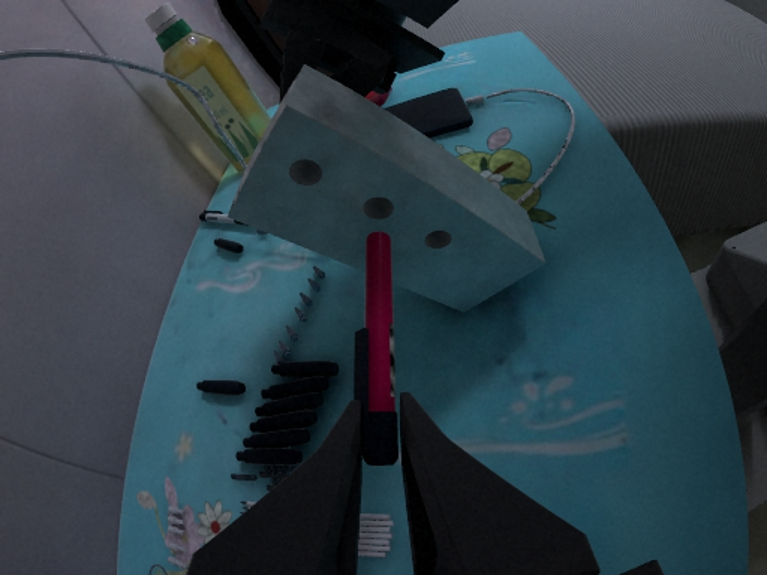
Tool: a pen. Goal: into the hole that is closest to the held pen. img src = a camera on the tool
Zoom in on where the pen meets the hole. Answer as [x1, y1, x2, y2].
[290, 170, 450, 330]
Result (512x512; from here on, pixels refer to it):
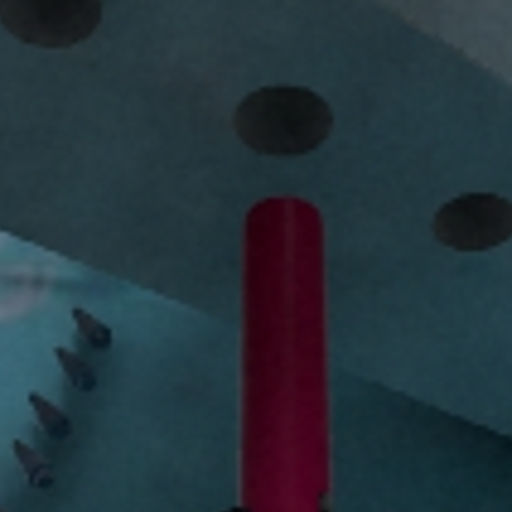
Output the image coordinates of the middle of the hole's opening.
(282, 121)
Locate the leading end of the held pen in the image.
(283, 217)
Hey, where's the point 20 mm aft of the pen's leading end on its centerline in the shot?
(284, 362)
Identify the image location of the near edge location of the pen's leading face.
(282, 193)
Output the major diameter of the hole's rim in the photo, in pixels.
100
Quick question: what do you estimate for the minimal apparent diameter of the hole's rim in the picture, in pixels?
72
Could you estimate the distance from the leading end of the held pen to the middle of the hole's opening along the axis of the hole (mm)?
13.0
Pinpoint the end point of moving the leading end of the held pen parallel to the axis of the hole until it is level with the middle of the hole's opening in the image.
(282, 143)
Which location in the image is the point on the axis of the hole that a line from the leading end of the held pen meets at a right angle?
(284, 196)
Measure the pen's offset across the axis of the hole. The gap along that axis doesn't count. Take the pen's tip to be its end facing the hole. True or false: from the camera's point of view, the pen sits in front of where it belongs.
False
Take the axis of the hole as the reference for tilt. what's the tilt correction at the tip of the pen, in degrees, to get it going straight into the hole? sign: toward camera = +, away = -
-7°
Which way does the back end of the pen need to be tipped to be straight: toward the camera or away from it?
The back end needs to be tipped toward the camera.
